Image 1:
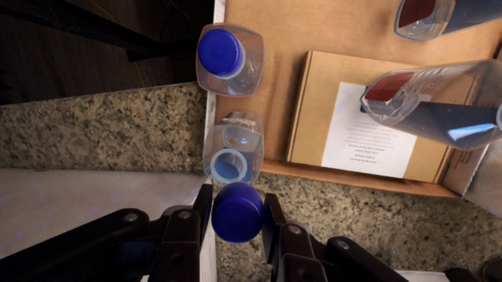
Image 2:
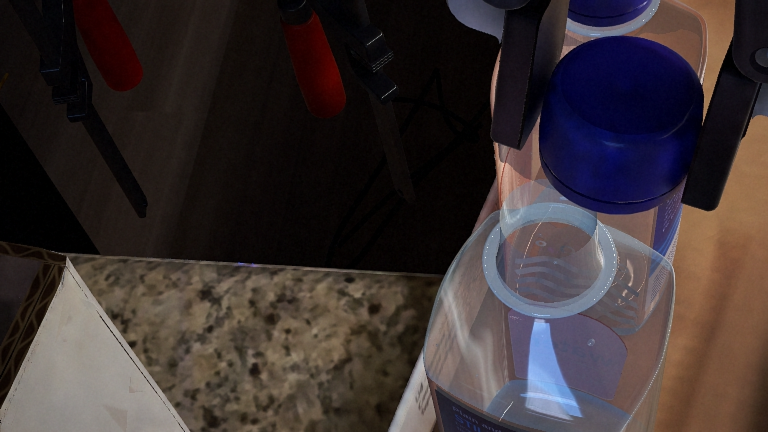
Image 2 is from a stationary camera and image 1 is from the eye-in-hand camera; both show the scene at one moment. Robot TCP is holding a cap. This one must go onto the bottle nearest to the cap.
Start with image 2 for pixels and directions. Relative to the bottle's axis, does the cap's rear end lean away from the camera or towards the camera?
Away
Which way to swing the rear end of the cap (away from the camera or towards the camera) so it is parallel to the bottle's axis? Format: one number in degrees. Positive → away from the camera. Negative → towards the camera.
-3.5
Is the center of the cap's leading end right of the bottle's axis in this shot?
Yes
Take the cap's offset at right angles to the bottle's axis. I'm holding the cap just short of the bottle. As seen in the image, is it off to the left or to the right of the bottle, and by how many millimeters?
To the right, 14 mm
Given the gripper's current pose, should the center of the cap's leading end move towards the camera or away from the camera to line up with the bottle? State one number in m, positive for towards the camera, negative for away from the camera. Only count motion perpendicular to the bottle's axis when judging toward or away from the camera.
-0.006
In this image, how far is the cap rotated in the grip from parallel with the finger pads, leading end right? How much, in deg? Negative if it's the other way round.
0.3
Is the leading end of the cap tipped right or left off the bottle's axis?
Left
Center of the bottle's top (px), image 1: (225, 175)
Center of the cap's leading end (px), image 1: (238, 202)
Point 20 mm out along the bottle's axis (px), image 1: (220, 187)
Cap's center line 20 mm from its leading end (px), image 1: (237, 220)
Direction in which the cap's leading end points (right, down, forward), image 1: [-0.03, -0.19, 0.98]
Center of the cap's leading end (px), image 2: (612, 158)
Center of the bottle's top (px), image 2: (548, 217)
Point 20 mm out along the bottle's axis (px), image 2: (547, 167)
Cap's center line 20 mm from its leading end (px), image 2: (625, 92)
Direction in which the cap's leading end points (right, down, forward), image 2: [0.04, 0.60, 0.80]
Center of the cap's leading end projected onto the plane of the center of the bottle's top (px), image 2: (607, 242)
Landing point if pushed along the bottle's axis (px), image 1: (242, 180)
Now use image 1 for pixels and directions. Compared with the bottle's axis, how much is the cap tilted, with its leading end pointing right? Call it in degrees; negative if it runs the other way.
-3.1
